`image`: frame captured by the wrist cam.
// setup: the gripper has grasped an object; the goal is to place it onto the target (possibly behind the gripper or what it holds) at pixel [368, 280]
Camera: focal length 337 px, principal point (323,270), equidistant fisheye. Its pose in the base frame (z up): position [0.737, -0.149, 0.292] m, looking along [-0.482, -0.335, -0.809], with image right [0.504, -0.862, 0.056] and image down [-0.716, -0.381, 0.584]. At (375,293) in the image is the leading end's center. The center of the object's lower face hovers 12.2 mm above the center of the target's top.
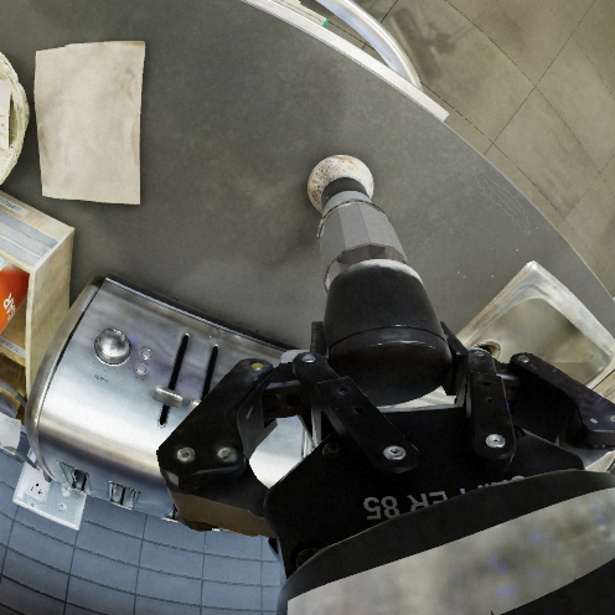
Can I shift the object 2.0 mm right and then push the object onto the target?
Not yet. That move goes the wrong way. Swing the object's back end 6 degrees right and 6 degrees to the near side, pivoting on its leading end. Shift the object 2.0 mm left. Then slide it straight on.
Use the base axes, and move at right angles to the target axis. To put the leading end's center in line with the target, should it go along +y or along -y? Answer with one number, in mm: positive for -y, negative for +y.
-1.3
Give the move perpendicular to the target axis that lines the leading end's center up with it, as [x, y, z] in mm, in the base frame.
[-1.6, 1.3, 0.0]
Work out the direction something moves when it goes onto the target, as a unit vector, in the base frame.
[0.00, 0.00, -1.00]
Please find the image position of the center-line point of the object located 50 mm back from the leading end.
(385,378)
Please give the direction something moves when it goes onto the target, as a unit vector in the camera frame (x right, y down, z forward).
[-0.06, -0.58, 0.81]
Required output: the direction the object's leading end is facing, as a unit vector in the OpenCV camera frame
[0.01, -0.69, 0.72]
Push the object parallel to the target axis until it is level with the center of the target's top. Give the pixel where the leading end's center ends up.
(371,279)
